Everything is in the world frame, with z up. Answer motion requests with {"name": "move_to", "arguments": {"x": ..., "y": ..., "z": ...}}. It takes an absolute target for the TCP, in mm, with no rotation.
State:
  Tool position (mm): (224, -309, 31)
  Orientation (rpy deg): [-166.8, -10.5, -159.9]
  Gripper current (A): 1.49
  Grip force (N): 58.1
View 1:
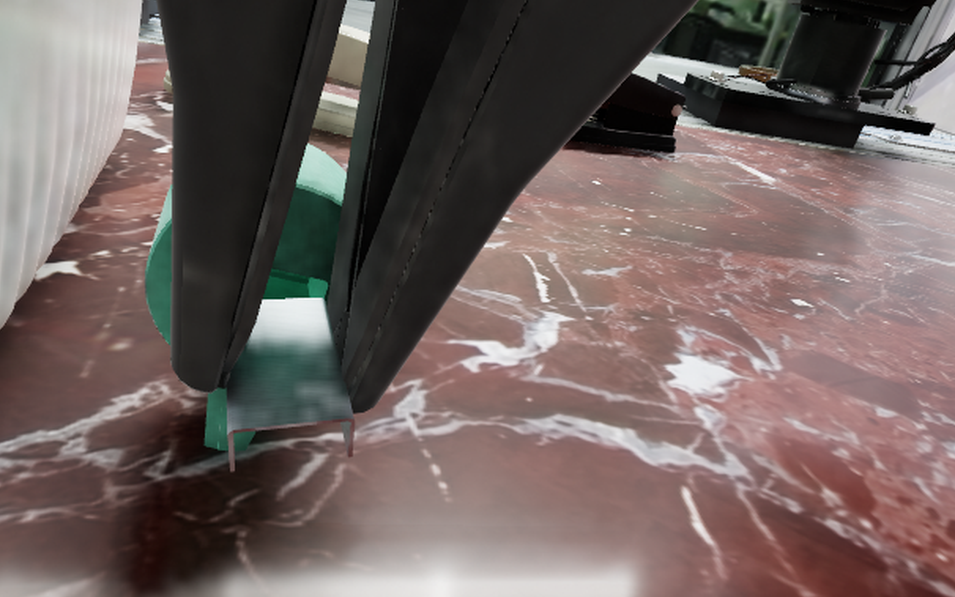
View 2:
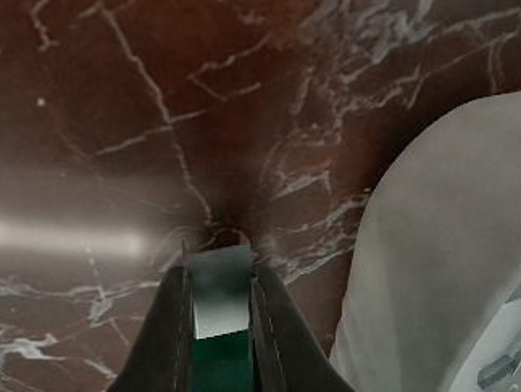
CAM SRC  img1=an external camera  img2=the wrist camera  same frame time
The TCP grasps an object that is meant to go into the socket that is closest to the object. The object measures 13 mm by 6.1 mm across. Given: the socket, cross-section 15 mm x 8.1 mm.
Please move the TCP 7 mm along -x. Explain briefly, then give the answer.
Now at (224, -309, 31)
Move by (-7, 0, 0)
x: 224 - 7 = 217
y: -309 + 0 = -309
z: 31 + 0 = 31
Answer: {"name": "move_to", "arguments": {"x": 217, "y": -309, "z": 31}}
